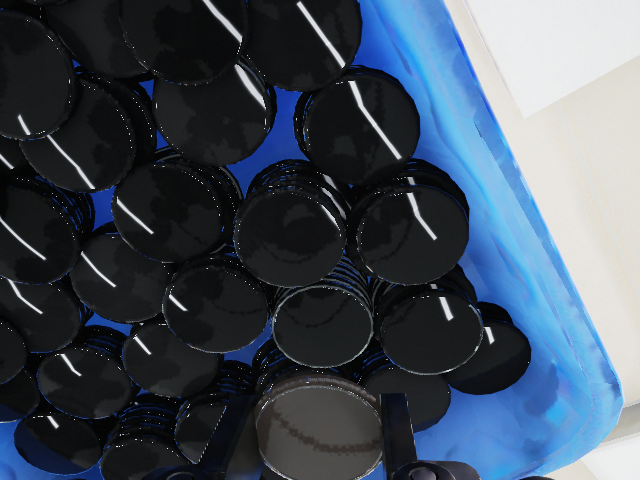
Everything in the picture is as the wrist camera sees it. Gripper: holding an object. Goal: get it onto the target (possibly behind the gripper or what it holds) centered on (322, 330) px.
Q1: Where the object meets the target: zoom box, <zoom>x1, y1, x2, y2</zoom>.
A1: <zoom>90, 90, 480, 480</zoom>
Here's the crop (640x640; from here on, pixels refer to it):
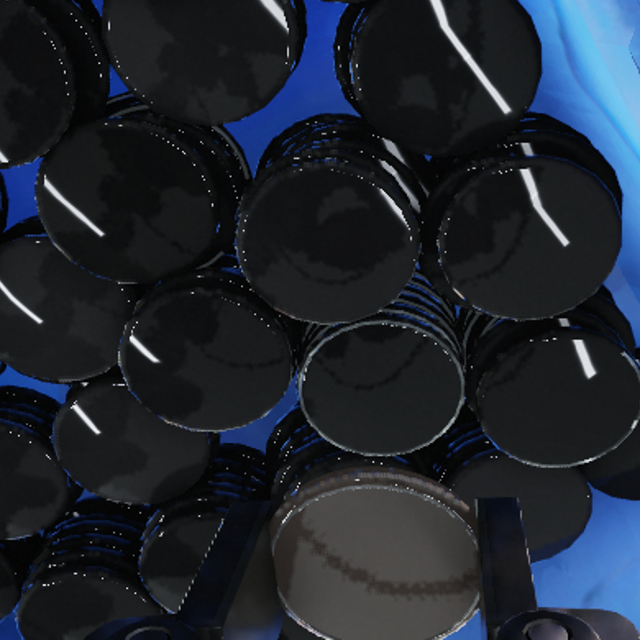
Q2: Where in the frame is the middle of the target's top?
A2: x=381, y=395
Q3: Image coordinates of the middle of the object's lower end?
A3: x=378, y=555
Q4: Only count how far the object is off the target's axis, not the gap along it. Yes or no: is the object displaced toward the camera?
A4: Yes
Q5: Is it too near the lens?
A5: Yes
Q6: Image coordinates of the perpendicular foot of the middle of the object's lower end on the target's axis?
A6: x=385, y=597
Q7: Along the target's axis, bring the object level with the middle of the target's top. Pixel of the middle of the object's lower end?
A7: x=375, y=358
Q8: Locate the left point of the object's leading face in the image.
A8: x=264, y=551
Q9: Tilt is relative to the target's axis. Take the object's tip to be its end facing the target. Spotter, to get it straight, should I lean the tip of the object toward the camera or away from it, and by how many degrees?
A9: Toward the camera, 2°
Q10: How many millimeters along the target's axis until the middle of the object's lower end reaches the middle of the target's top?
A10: 56 mm
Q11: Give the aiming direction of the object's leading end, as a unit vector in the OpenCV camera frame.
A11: [0.07, -0.44, 0.89]
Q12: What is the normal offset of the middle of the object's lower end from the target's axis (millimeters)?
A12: 10
